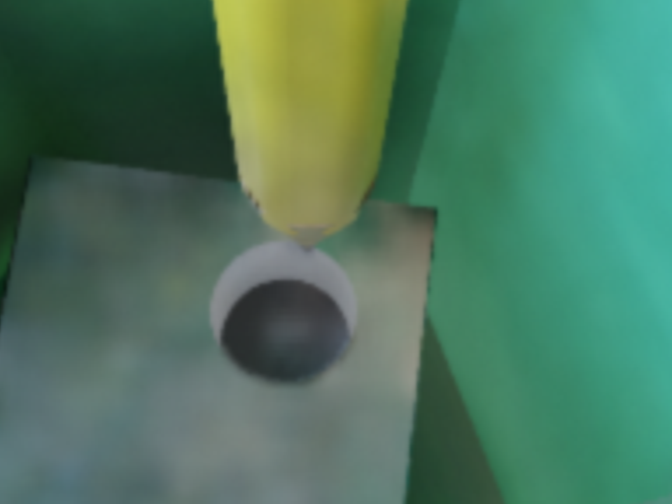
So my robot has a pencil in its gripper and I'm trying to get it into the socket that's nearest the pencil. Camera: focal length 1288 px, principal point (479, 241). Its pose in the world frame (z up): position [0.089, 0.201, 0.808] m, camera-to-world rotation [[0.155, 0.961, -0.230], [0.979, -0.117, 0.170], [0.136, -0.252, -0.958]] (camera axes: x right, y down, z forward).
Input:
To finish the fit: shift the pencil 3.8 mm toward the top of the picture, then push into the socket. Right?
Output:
Not yet. That move goes the wrong way. Shift the pencil 3.8 mm toward the bottom of the picture. Then slide it straight in.
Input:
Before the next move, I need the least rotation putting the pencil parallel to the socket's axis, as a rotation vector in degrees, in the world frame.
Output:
[0, 1, 0]
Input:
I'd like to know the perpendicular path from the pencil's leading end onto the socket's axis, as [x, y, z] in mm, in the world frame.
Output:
[3.6, -2.0, 0.0]
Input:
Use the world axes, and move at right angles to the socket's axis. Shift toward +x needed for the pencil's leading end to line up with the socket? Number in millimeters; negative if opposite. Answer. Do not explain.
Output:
+3.6
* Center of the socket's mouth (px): (284, 310)
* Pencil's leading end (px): (307, 248)
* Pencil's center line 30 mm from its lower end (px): (310, 69)
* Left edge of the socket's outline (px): (210, 308)
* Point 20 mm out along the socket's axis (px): (280, 234)
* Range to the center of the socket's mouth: 8.7 cm
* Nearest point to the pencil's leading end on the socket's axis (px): (283, 304)
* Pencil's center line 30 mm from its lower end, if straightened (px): (312, 79)
